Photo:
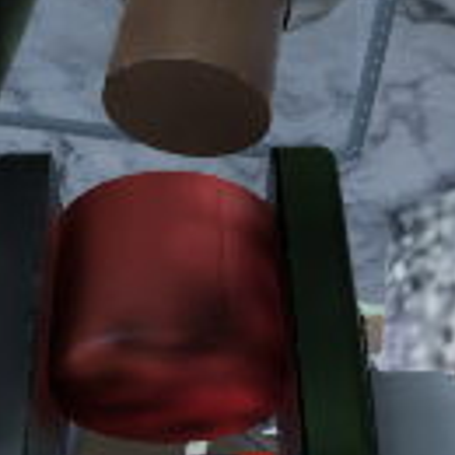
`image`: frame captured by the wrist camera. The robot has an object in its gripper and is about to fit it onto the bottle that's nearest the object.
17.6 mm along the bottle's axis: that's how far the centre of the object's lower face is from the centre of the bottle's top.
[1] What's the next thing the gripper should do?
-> Tilt the object's rear end 8° left and 9° away from the camera, pivoting on its leading end. Shift the object 1 mm left. Then push it straight on.
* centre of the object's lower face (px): (168, 239)
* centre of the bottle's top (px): (185, 111)
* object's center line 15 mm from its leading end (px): (169, 356)
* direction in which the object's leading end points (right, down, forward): [-0.04, -0.73, 0.69]
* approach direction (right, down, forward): [0.13, -0.80, 0.58]
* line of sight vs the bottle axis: 56°
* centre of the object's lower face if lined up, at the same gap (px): (163, 238)
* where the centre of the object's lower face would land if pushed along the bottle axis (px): (190, 112)
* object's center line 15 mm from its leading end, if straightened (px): (147, 362)
